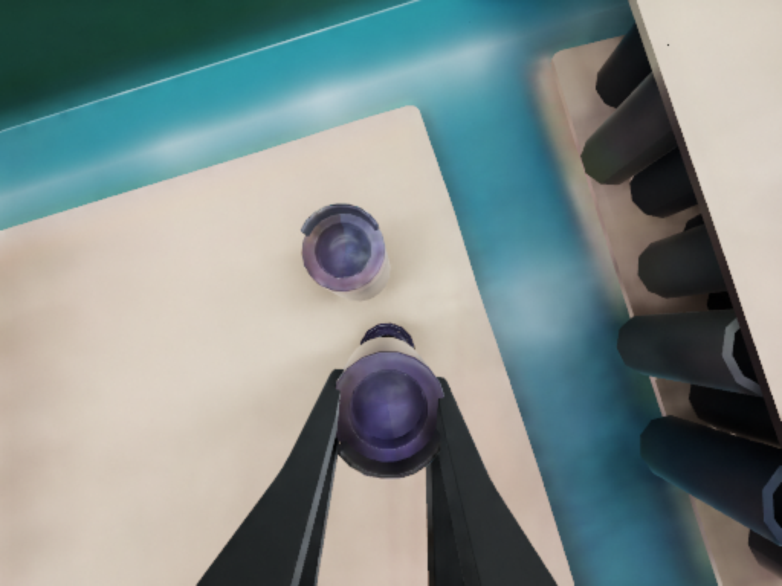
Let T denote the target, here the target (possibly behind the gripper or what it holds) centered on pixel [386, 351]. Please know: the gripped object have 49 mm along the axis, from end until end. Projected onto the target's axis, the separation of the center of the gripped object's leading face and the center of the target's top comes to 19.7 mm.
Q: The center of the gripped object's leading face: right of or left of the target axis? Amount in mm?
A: 0.5 mm right
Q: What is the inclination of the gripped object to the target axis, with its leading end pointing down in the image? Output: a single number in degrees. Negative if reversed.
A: -4
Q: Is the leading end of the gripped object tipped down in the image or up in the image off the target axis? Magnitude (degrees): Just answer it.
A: 4 deg up
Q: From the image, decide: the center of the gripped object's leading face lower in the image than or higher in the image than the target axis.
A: lower
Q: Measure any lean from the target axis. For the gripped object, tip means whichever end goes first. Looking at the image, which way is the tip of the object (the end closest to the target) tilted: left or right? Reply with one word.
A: left
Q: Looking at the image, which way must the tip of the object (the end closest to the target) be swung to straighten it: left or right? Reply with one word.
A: right
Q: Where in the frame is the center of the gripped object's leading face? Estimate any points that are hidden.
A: [384, 376]
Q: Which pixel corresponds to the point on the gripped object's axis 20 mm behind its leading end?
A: [386, 389]
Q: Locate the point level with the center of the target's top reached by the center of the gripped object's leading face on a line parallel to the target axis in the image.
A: [387, 371]
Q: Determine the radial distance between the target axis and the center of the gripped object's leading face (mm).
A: 8.5
